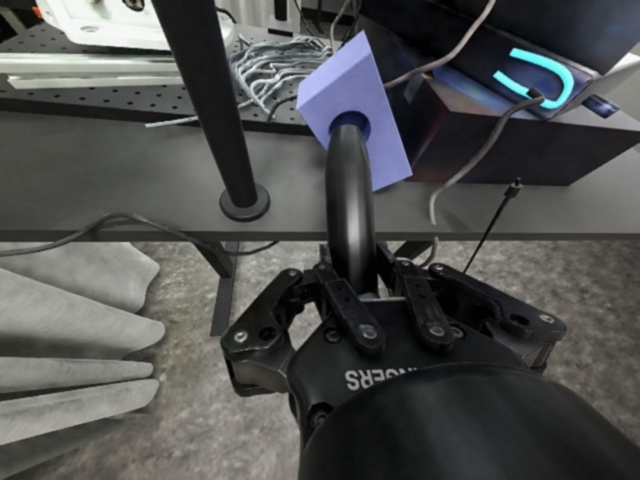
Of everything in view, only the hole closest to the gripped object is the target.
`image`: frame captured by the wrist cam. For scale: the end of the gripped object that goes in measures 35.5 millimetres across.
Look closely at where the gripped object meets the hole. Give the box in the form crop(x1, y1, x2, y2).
crop(210, 30, 490, 310)
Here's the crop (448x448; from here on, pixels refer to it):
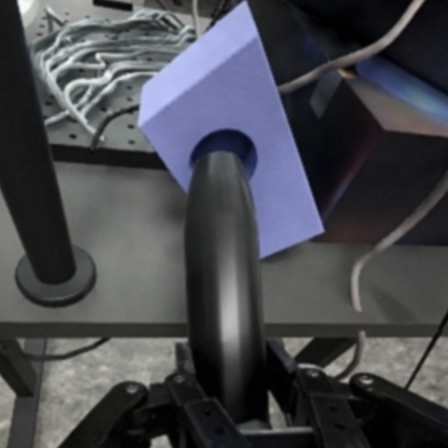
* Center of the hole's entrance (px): (222, 165)
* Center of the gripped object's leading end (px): (216, 164)
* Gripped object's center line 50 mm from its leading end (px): (221, 256)
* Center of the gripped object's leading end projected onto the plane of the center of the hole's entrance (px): (215, 155)
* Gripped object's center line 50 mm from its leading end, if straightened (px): (224, 227)
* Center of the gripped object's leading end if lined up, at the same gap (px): (223, 173)
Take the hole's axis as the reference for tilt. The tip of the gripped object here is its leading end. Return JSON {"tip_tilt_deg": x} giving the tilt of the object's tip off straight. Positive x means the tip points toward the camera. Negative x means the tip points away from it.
{"tip_tilt_deg": 27.6}
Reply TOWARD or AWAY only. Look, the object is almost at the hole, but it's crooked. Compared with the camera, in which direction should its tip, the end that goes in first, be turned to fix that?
AWAY
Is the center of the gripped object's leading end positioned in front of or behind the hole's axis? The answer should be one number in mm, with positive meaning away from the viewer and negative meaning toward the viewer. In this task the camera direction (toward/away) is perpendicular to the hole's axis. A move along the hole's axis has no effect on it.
-6.1
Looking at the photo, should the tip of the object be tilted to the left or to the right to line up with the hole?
To the left.
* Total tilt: 27.9°
